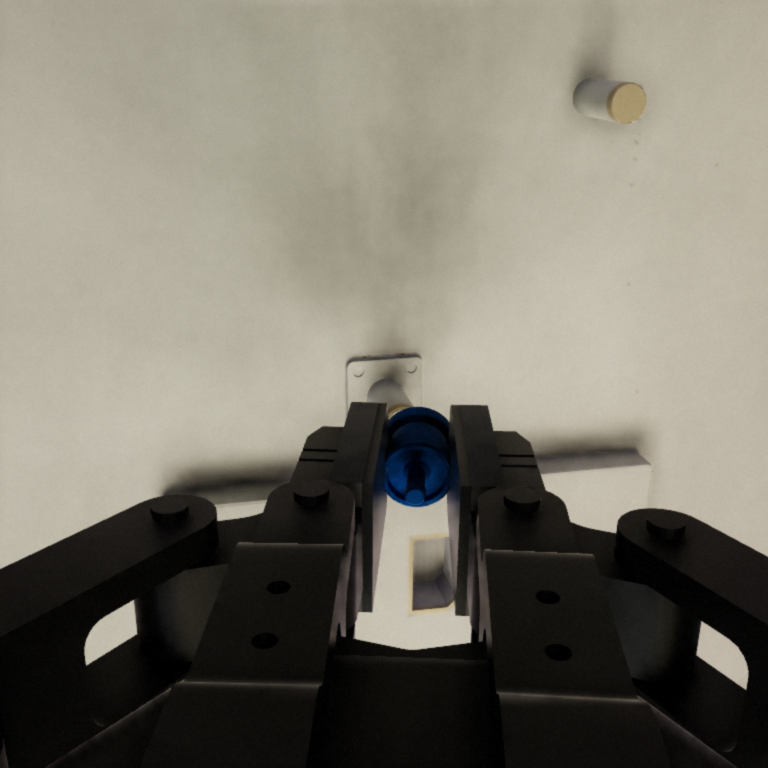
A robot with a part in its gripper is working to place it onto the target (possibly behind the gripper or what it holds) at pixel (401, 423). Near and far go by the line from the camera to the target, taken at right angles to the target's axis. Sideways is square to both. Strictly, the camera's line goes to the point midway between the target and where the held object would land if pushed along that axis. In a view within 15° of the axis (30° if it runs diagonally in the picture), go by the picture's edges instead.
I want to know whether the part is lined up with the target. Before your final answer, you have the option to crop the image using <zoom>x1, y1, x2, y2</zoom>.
<zoom>350, 350, 530, 530</zoom>
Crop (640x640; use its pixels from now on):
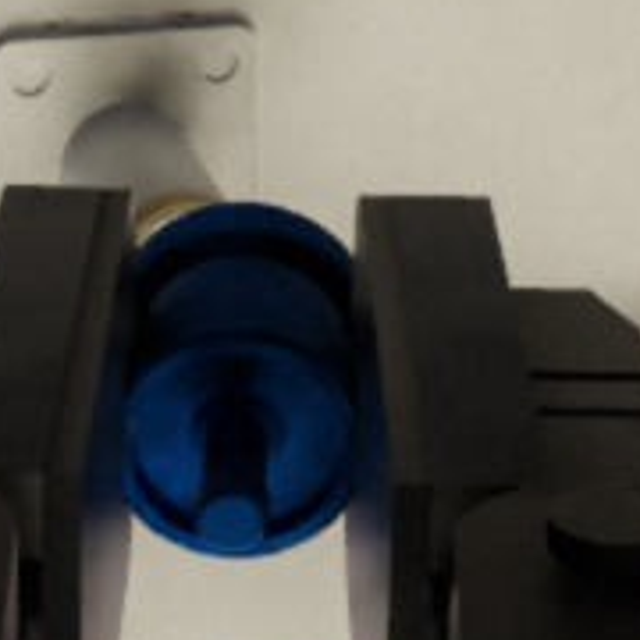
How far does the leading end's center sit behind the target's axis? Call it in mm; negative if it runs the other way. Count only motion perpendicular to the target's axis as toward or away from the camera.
-1.8
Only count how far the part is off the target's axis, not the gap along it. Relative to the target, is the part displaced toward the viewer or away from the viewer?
Toward the viewer
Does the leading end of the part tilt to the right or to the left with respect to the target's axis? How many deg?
right, 14.8°
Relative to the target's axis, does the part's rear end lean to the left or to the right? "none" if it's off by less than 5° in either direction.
left
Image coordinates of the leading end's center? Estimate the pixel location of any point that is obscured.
(245, 309)
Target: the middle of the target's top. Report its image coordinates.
(183, 262)
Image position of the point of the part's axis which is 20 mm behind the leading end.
(236, 501)
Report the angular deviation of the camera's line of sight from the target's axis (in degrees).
27.9°
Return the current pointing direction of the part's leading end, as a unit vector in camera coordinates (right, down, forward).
[0.06, -0.42, 0.91]
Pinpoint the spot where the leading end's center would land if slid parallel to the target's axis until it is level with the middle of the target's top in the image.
(196, 224)
